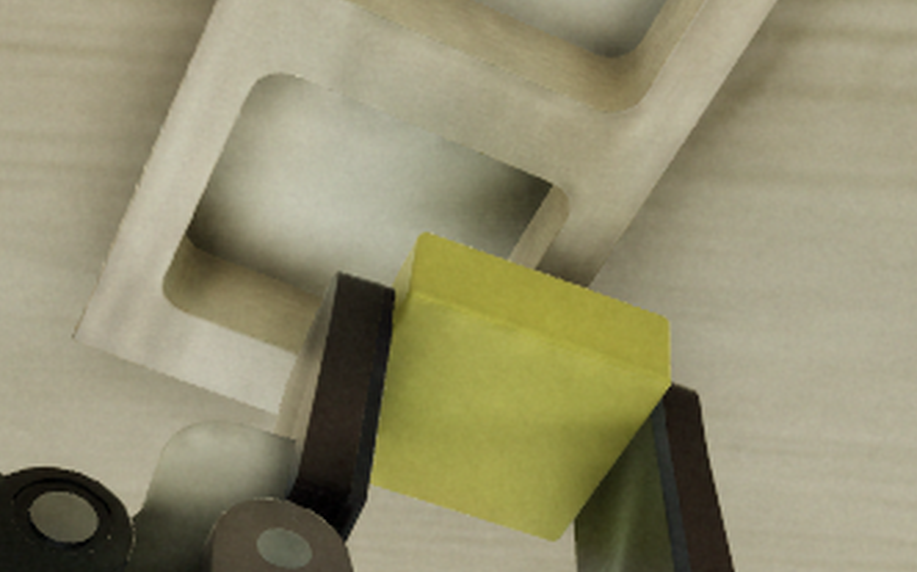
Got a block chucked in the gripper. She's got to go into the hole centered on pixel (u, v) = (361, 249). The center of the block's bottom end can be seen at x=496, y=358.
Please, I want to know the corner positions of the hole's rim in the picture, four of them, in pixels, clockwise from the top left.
x=263, y=62, x=582, y=195, x=446, y=409, x=152, y=300
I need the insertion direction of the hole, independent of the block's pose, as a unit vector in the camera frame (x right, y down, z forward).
[0.02, -0.54, 0.84]
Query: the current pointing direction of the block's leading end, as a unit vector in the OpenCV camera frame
[0.03, -0.58, 0.81]
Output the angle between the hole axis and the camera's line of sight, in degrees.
40
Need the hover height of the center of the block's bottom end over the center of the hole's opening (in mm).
8
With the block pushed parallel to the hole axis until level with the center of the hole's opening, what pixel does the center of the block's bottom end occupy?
x=500, y=316
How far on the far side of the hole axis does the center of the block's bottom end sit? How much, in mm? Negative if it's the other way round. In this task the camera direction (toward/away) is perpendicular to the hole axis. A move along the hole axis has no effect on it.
7
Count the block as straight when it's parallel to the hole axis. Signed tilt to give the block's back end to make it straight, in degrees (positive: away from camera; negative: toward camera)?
-3°
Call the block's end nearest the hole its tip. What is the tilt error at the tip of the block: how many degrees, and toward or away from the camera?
3° toward the camera
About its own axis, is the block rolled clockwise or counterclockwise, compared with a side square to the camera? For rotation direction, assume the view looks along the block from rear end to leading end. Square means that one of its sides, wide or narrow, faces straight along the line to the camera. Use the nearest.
clockwise
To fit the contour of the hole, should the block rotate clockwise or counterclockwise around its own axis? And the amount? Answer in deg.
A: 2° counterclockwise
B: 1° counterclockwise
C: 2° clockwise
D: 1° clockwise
C
